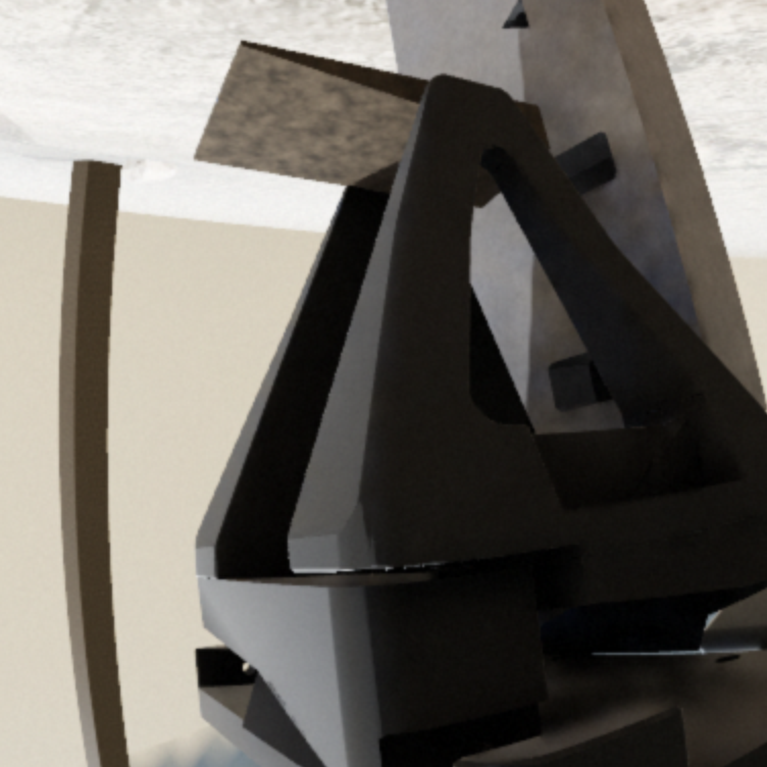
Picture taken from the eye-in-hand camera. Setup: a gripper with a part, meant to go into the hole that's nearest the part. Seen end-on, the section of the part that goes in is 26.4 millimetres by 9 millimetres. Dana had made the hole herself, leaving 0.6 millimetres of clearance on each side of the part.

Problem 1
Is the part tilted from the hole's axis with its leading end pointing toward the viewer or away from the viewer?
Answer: toward
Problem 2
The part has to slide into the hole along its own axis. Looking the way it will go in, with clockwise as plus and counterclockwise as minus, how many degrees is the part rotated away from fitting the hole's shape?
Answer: -4°
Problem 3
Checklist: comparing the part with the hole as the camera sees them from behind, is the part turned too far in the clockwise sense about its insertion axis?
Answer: No
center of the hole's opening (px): (559, 180)
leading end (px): (510, 159)
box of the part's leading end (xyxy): [475, 106, 551, 208]
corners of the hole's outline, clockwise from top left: (507, 183), (604, 129), (618, 177), (517, 227)
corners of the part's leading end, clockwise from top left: (475, 169), (542, 106), (551, 148), (481, 208)
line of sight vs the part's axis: 58 degrees
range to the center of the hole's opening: 15.2 cm
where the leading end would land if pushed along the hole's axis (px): (559, 168)
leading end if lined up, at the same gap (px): (510, 171)
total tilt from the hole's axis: 13 degrees
